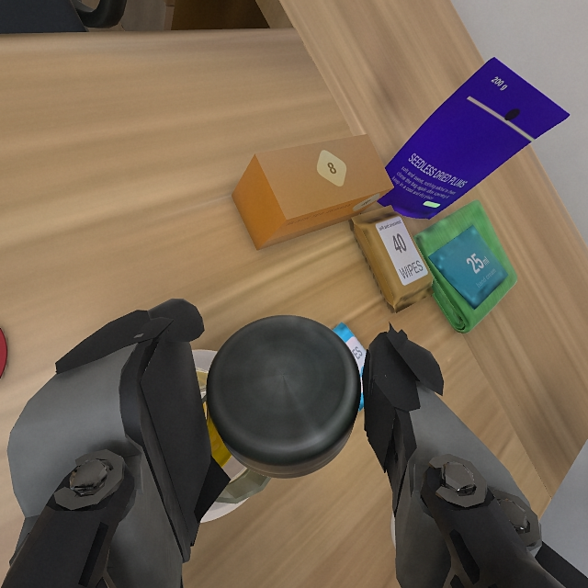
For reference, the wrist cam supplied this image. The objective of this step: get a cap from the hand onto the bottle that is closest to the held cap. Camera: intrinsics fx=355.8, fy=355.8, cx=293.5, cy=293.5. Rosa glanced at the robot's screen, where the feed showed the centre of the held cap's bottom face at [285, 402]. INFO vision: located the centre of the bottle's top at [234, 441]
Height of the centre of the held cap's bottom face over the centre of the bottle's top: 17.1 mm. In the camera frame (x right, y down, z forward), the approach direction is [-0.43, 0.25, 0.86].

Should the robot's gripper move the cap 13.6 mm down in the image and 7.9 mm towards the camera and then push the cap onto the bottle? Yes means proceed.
No. Tilt the cap's back end 16° down in the image and 30° away from the camera, pivoting on its leading end. Then make that move, and guide it straight on.
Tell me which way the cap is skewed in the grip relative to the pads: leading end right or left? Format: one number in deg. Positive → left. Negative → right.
-1
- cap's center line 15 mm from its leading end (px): [283, 382]
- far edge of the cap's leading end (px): [355, 402]
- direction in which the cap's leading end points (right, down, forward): [0.02, 0.61, 0.79]
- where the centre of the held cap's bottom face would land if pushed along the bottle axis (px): [265, 402]
